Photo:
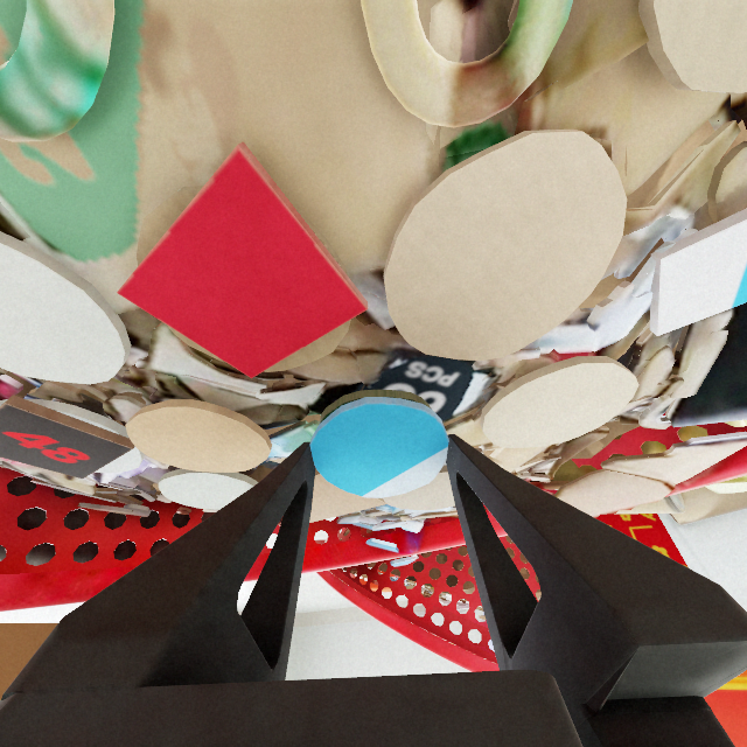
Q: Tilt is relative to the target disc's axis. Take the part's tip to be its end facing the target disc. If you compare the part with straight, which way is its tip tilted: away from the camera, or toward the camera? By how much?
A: Away from the camera, 15 degrees

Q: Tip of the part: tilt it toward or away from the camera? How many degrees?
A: Toward, 15°
